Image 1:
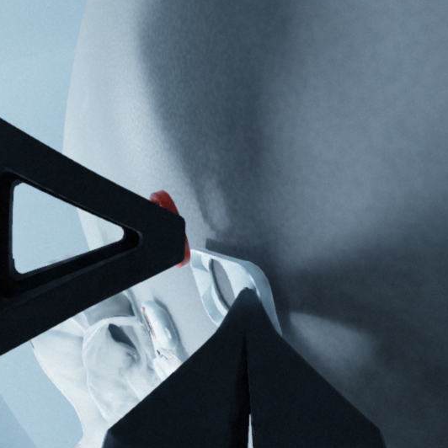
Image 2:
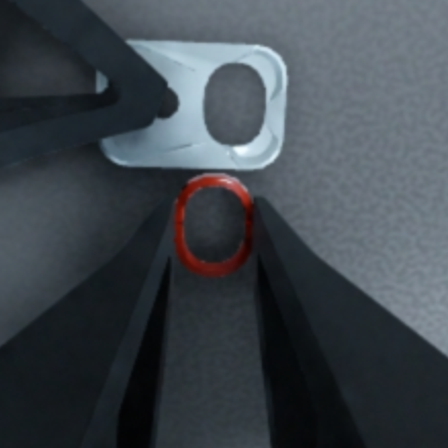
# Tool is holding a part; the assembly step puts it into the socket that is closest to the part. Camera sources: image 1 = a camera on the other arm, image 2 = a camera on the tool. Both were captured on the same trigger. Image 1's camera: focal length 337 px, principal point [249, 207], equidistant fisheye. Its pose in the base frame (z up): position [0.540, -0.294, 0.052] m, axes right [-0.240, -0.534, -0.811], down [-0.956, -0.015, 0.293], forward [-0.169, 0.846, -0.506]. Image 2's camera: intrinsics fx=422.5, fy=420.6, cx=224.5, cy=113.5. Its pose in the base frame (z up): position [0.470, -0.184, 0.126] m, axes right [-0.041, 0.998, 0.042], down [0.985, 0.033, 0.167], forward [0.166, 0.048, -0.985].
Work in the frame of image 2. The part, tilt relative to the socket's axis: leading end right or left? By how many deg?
0 deg

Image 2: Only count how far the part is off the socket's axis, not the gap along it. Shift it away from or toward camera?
Toward

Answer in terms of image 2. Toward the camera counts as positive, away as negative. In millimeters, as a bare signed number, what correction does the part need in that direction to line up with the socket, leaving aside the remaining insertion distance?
31

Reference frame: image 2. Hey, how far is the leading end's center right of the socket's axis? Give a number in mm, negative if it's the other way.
7

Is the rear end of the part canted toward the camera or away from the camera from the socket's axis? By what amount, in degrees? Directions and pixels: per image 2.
toward, 1 deg

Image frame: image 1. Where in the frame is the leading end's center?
[173, 227]

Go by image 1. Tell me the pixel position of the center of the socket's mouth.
[226, 299]

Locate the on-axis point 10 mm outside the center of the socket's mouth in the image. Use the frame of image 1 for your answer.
[203, 310]

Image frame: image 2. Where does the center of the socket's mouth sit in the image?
[191, 106]

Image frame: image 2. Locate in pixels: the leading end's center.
[213, 222]

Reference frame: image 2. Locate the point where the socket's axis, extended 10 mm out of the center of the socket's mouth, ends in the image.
[190, 112]

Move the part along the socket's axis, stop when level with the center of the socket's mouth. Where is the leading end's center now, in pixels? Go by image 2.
[213, 209]

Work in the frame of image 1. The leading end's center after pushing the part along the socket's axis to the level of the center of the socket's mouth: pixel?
[195, 219]

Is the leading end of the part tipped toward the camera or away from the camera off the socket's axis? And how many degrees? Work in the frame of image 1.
0 deg
